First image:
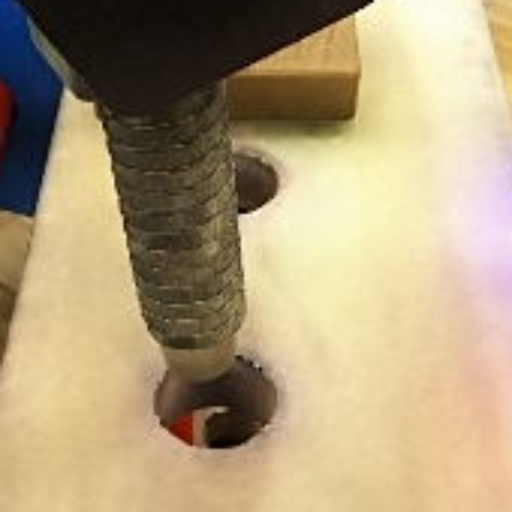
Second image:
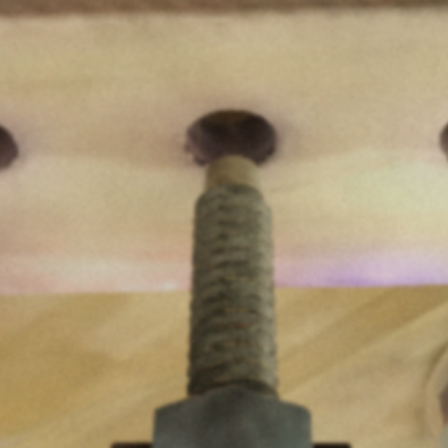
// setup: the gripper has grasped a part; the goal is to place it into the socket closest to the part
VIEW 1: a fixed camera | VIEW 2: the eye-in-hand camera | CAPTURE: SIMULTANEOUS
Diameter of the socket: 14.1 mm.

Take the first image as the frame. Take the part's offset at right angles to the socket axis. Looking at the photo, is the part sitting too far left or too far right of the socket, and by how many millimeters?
Too far left, 1.5 mm

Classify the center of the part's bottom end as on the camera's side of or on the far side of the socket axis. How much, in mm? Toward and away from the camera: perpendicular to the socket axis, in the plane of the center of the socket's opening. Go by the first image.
far side, 0.3 mm

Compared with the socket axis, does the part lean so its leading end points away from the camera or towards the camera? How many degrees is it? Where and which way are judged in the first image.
away, 1°
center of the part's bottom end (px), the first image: [200, 355]
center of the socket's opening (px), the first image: [215, 398]
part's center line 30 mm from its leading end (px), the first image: [169, 146]
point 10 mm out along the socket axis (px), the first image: [213, 342]
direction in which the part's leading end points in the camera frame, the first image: [0.12, 0.65, 0.75]
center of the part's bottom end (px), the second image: [232, 172]
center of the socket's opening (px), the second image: [230, 141]
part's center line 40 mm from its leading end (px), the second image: [231, 416]
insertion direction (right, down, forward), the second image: [-0.02, -0.73, 0.69]
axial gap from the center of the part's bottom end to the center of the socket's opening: 7.5 mm
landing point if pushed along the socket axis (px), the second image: [231, 135]
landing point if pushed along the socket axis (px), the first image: [202, 397]
